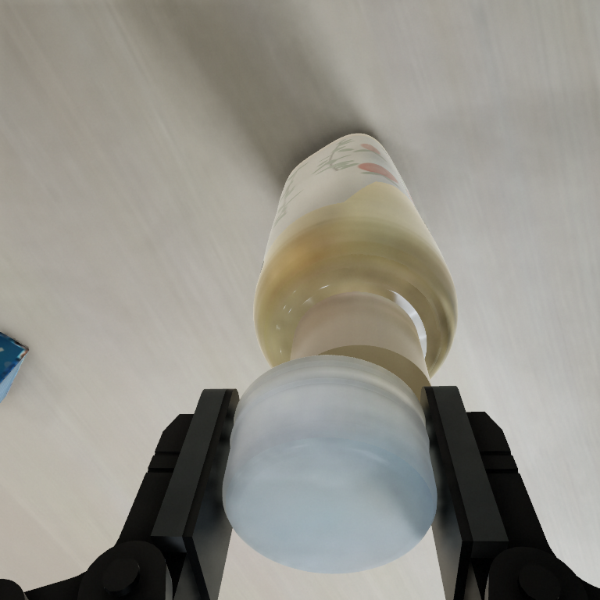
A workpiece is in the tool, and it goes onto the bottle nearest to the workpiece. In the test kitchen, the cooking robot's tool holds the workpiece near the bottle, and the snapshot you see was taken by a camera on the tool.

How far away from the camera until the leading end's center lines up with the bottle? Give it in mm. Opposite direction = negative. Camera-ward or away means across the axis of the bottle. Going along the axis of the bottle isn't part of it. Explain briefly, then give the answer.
Leading end at [328, 430], bottle at [358, 408]
Gap along the axis ≈ 10.2 mm
Pushed straight on, it lands at [329, 400]
Its miss has a component of 7.4 px nearer to the camera
Scale that way ≈ 3.38 px/mm
Offset = 7.4 / 3.38 = 2.2 mm
So: +2.2
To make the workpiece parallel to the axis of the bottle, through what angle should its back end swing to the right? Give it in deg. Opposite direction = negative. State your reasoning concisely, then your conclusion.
Leading end at [328, 430]
20 mm back along its center line: [328, 511]
If it were straight, that would be at [326, 507]
The difference has a component of 1.4 px to the right
At about 5.52 px/mm, that's 1.4 / 5.52 = 0.3 mm
Its back end leans asin(0.3 / 20) = 1° that way, so its leading end points to the left
So: -1
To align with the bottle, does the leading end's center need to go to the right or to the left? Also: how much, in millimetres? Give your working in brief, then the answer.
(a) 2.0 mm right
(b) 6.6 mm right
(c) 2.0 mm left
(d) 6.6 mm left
Leading end at [328, 430], bottle at [358, 408]
Gap along the axis ≈ 10.2 mm
Pushed straight on, it lands at [329, 400]
Its miss has a component of 28.5 px to the left
Scale that way ≈ 4.29 px/mm
Offset = 28.5 / 4.29 = 6.6 mm
So: b
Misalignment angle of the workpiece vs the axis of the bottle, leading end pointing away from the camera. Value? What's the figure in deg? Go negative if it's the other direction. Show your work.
If it were straight, the workpiece would be seen about 42° from end-on
It's seen about 45° from end-on
Its back end leans 45 - 42 = 3° further from the camera, so its leading end points nearer to the camera
So: -3
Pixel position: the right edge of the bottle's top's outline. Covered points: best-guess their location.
[435, 409]
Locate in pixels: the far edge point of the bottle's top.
[357, 464]
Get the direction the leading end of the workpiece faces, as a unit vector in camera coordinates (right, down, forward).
[0.06, -0.51, 0.86]
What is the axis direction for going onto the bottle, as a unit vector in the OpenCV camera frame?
[0.07, -0.46, 0.88]
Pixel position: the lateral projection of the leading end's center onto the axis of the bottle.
[359, 439]
